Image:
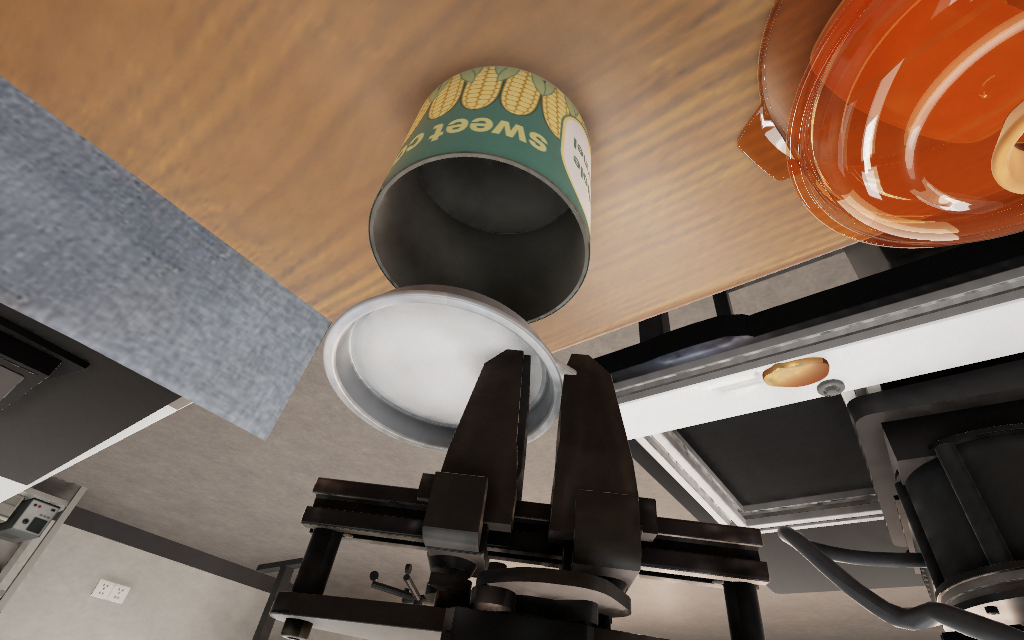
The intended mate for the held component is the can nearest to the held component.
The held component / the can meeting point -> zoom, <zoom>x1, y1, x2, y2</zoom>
<zoom>280, 70, 790, 580</zoom>
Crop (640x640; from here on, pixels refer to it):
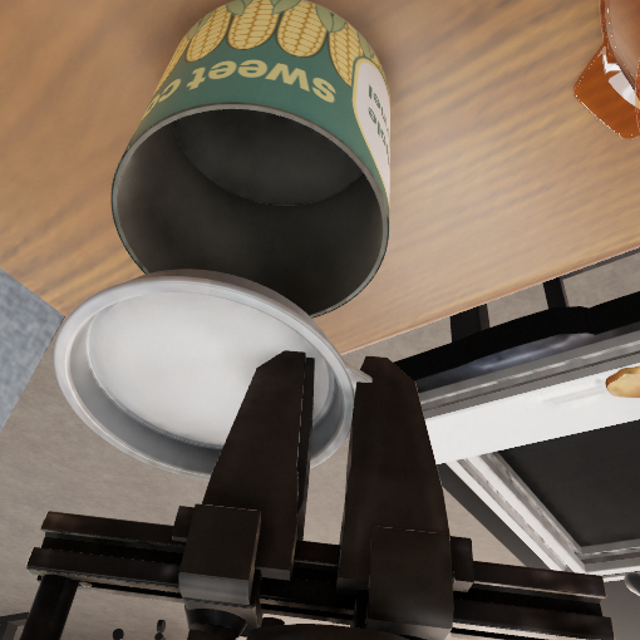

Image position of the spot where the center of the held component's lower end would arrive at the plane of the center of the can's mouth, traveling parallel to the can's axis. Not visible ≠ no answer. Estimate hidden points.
(232, 288)

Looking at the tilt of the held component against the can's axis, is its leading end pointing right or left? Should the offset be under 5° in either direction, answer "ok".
ok

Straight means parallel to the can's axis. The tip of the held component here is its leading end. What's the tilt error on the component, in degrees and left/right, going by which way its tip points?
2° right

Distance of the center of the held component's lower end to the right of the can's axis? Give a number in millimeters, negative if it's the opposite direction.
-0.8

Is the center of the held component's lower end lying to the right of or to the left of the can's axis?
Left

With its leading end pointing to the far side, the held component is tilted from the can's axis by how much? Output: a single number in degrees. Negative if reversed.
+5

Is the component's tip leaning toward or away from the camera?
It's leaning away from the camera.

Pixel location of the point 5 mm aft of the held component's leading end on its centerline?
(207, 385)

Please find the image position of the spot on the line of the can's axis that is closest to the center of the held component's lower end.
(229, 313)

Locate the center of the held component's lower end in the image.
(212, 369)

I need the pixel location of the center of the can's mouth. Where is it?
(249, 230)

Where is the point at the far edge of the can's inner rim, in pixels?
(228, 314)

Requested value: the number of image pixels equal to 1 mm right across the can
4.3

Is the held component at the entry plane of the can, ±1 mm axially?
No

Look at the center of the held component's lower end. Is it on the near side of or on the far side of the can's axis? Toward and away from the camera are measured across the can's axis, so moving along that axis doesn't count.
Far side
